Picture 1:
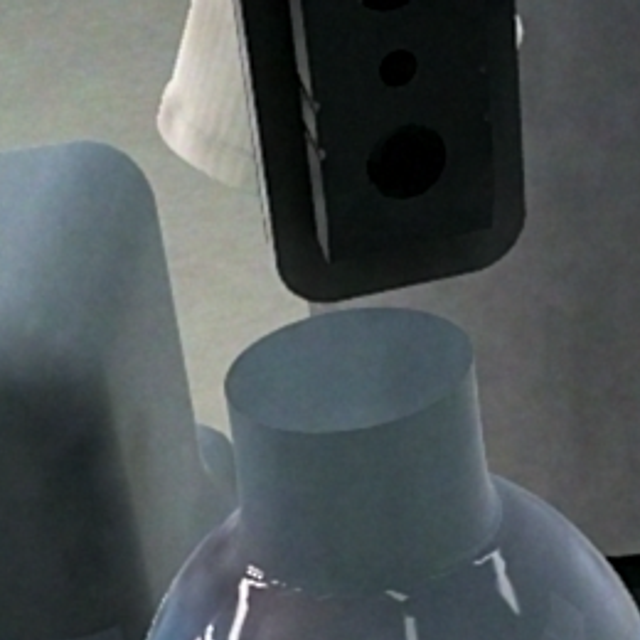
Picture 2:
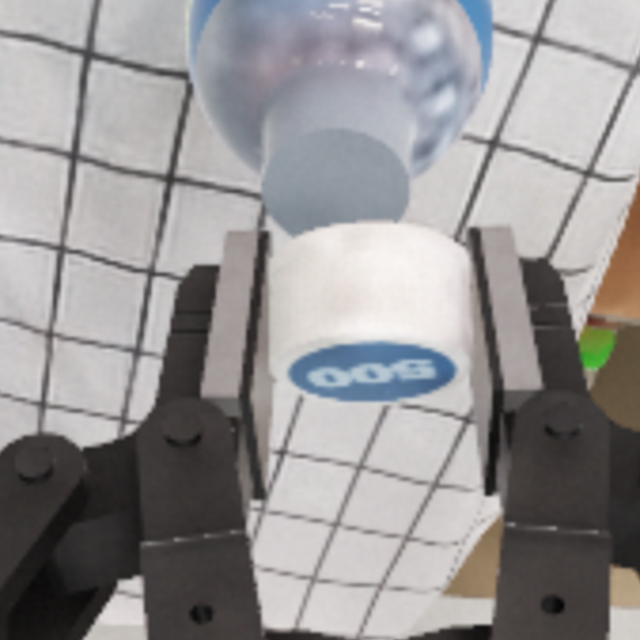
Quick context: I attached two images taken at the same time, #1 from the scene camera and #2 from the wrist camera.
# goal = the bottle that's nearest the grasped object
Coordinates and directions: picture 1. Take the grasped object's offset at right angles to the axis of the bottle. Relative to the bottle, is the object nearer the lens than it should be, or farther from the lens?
Farther
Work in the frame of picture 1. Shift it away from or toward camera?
Toward
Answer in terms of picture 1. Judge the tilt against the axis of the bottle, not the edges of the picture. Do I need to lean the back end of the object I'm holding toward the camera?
Yes.
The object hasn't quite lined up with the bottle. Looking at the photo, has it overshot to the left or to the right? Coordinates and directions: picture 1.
It has overshot to the left.
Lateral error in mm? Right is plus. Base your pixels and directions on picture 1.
-1 mm
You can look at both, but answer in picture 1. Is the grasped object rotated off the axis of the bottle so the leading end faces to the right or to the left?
Left
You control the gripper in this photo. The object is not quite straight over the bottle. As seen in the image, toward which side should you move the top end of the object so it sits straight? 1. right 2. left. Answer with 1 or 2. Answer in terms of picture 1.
2
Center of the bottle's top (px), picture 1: [346, 366]
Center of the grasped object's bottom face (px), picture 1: [312, 157]
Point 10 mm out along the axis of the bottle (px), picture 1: [335, 278]
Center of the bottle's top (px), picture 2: [336, 191]
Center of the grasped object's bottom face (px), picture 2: [369, 269]
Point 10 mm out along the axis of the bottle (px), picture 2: [335, 228]
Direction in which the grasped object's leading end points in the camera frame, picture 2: [-0.05, -0.86, 0.51]
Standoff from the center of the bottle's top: 21 mm
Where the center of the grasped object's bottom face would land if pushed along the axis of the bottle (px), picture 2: [368, 190]
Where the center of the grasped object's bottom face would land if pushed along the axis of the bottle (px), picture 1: [336, 343]
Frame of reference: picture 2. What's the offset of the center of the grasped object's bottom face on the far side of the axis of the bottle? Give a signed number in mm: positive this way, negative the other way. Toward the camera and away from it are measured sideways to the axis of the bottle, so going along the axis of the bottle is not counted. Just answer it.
0
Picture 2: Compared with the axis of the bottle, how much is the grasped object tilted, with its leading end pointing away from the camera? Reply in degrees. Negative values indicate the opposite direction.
-24
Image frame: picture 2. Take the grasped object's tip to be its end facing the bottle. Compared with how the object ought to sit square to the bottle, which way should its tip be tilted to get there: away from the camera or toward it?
Away from the camera
